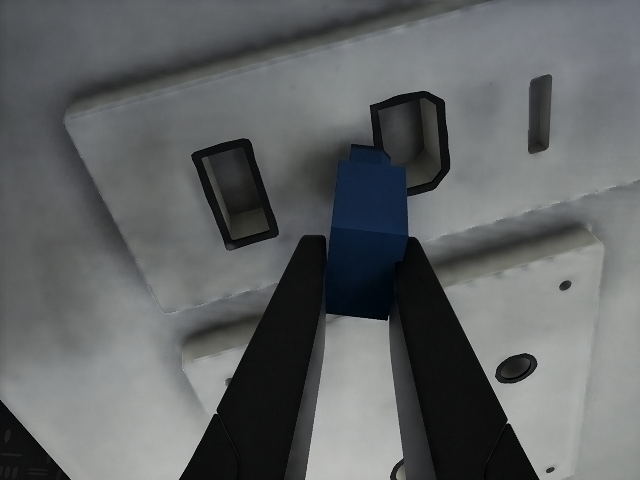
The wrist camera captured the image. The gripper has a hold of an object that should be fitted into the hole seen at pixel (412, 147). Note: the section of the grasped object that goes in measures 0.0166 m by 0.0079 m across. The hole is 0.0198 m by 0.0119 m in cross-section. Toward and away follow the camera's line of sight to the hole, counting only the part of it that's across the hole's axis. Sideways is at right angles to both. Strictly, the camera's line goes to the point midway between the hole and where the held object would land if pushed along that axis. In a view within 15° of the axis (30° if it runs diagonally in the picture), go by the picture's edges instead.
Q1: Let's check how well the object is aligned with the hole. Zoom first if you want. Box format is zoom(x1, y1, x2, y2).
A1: zoom(210, 70, 490, 350)
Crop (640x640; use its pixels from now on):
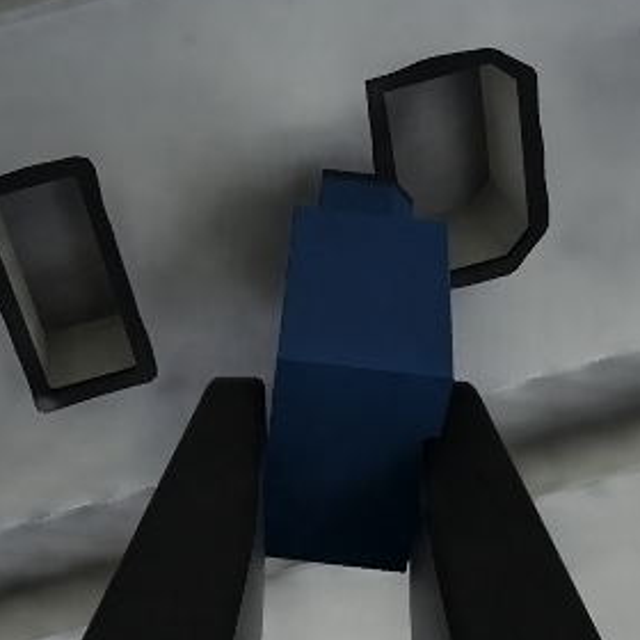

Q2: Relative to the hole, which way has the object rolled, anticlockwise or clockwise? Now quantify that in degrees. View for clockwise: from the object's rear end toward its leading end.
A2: Clockwise, 16°

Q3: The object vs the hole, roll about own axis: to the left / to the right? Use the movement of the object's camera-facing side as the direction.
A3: Right

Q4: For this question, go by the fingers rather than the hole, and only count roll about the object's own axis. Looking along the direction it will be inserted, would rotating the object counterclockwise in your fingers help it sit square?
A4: Yes

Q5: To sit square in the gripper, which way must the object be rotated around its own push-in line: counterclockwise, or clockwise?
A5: It must be rotated counterclockwise, by 6 degrees.

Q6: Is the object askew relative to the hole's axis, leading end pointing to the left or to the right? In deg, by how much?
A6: Right, 18°

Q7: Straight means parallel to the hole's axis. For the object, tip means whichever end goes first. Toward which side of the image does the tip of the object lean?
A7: Right
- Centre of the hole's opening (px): (462, 176)
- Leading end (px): (357, 252)
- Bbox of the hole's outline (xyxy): [383, 54, 534, 286]
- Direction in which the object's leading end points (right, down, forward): [0.09, -0.68, 0.72]
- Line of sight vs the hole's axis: 32°
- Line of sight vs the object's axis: 37°
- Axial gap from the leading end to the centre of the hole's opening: 0.31 cm
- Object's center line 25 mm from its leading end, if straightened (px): (444, 418)
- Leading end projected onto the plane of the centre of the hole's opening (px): (348, 236)
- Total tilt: 18°
